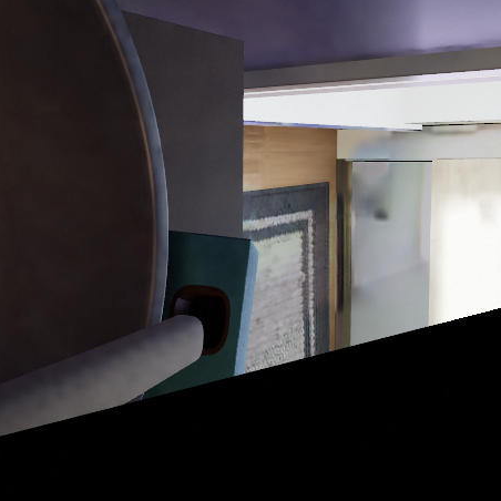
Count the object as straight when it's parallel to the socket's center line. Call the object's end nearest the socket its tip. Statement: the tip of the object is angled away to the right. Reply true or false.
true
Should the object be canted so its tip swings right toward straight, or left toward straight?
Left
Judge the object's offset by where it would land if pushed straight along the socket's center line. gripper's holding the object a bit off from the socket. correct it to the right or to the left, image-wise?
to the left
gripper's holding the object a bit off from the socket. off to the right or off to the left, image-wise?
to the right
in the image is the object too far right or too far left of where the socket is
too far right
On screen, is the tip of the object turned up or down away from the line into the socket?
up
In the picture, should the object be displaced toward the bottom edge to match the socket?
No
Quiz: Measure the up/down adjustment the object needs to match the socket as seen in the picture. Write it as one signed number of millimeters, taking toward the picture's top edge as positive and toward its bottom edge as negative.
+5.1 mm
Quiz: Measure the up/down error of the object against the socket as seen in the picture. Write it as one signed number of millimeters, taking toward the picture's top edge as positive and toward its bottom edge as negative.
-5.1 mm
